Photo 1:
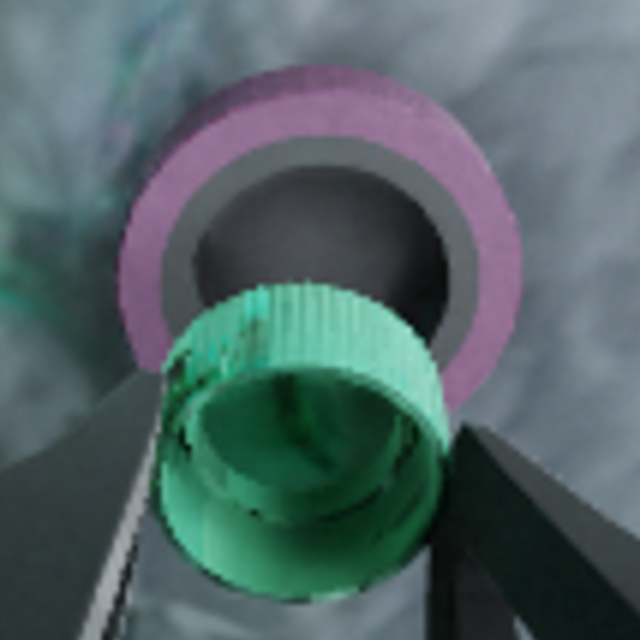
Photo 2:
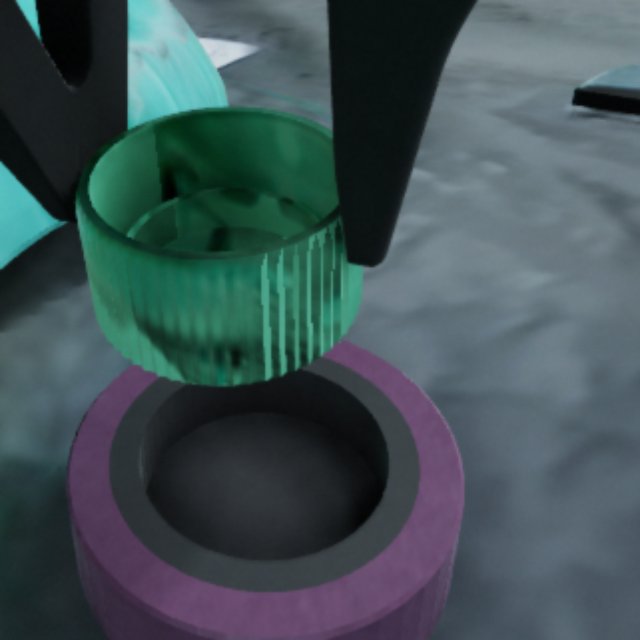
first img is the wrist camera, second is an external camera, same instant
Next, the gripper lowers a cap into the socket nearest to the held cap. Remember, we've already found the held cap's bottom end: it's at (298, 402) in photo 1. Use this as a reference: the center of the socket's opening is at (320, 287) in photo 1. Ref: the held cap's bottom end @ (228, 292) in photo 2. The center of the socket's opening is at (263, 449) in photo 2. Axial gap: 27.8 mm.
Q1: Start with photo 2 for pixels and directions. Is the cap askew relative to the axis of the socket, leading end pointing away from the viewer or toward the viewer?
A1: Away
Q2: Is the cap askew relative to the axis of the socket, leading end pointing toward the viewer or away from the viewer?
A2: Away
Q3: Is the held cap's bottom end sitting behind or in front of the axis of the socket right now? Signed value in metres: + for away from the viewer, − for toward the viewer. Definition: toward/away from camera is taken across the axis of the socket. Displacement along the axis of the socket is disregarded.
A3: -0.002
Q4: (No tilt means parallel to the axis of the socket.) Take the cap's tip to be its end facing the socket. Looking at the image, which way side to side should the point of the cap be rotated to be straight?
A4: Left
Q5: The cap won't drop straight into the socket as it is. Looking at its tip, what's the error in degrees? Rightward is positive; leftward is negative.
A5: +2°
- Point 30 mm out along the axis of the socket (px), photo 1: (336, 395)
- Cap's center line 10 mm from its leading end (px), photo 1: (299, 452)
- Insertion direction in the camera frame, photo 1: [-0.07, -0.30, 0.95]
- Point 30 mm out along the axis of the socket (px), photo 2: (263, 269)
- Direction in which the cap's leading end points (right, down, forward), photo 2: [0.06, 0.85, 0.52]
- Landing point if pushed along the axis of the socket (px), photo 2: (231, 458)
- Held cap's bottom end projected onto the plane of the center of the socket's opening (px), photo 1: (289, 302)
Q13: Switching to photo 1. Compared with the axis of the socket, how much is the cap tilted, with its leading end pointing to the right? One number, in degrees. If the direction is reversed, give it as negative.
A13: 2
